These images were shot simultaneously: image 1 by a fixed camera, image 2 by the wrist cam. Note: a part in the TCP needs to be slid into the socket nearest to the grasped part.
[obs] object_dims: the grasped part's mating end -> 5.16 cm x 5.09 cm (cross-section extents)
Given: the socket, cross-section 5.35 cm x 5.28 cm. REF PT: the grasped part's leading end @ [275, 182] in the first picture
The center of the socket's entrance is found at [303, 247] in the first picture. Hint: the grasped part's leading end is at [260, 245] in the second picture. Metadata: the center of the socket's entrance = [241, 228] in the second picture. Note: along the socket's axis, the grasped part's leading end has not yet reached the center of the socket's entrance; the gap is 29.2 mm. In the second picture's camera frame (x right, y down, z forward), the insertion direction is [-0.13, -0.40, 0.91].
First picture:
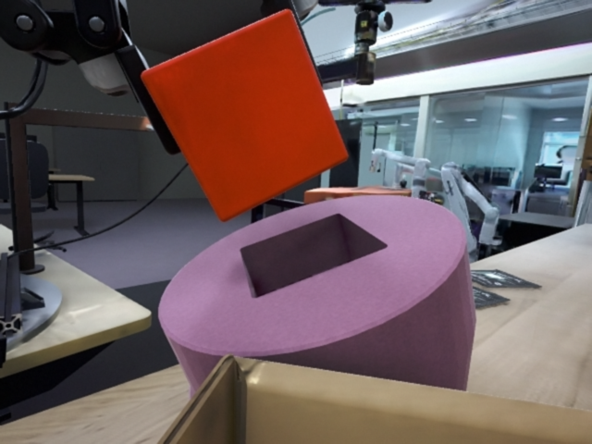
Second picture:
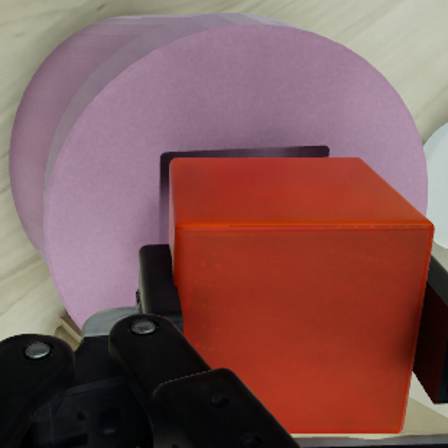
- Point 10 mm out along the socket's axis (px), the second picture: [249, 240]

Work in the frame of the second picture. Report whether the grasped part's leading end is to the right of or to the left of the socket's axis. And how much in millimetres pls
Left, 3 mm
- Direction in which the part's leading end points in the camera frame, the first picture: [0.41, 0.86, 0.30]
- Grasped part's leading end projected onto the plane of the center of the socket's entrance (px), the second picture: [234, 208]
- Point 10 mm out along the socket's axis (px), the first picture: [297, 226]
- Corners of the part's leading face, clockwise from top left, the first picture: [219, 200], [312, 153], [351, 159], [222, 225]

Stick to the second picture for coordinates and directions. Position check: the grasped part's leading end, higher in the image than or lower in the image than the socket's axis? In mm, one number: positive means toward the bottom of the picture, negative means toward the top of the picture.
-7
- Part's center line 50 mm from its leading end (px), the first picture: [218, 64]

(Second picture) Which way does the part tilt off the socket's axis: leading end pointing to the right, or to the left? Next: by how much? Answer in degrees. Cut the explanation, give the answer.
Right, 8°

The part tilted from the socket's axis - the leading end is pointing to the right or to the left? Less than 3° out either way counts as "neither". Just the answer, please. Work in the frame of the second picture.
Right
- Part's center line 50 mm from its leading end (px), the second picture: [292, 333]
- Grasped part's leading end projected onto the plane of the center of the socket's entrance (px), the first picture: [294, 244]

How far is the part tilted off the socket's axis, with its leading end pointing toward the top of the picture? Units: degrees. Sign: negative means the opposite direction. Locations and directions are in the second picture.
-2
